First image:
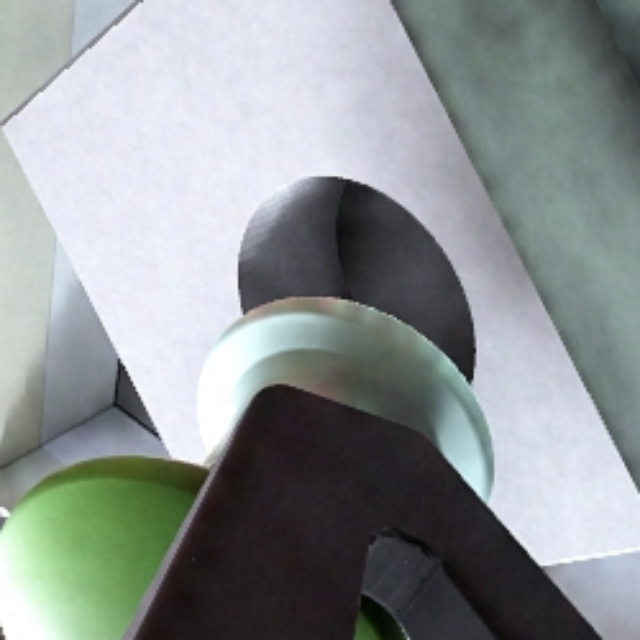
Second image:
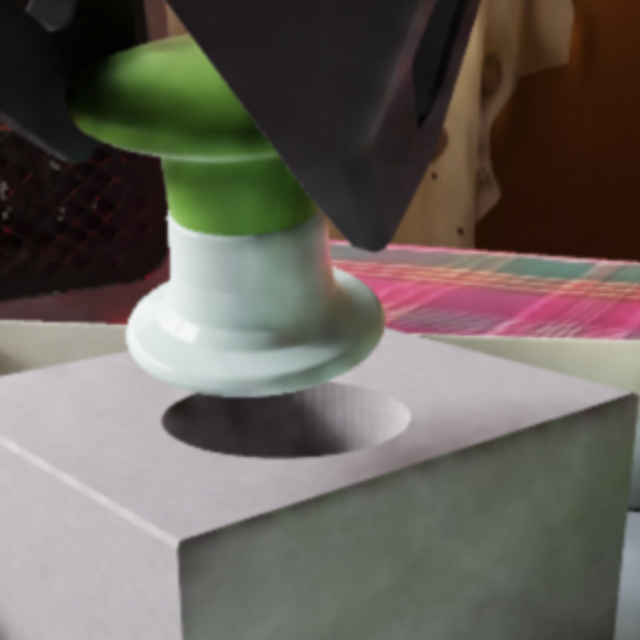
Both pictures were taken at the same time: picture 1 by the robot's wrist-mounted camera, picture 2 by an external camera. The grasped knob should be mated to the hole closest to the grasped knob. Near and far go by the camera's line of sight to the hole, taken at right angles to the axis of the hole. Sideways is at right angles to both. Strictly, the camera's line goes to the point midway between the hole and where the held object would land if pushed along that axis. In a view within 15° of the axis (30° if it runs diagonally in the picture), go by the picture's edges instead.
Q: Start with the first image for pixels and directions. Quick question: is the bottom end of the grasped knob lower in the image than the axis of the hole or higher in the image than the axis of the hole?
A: Lower
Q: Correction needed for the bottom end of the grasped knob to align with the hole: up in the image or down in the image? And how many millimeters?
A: 9.7 mm up
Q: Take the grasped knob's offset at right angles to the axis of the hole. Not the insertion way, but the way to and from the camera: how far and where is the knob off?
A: 4.2 mm too close to the camera
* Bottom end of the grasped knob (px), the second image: [256, 331]
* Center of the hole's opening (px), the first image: [347, 317]
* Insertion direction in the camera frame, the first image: [0.56, -0.30, 0.77]
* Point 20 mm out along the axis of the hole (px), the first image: [227, 392]
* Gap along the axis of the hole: 14.0 mm
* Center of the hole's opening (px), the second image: [286, 414]
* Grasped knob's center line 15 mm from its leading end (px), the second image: [246, 213]
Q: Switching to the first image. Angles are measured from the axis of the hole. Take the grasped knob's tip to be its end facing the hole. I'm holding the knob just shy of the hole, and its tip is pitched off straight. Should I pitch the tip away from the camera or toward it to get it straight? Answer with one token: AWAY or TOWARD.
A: TOWARD
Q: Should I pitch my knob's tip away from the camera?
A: No.
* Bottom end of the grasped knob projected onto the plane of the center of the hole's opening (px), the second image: [259, 440]
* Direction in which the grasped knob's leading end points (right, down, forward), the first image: [0.34, -0.40, 0.85]
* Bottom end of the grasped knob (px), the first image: [344, 432]
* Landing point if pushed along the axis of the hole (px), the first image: [420, 373]
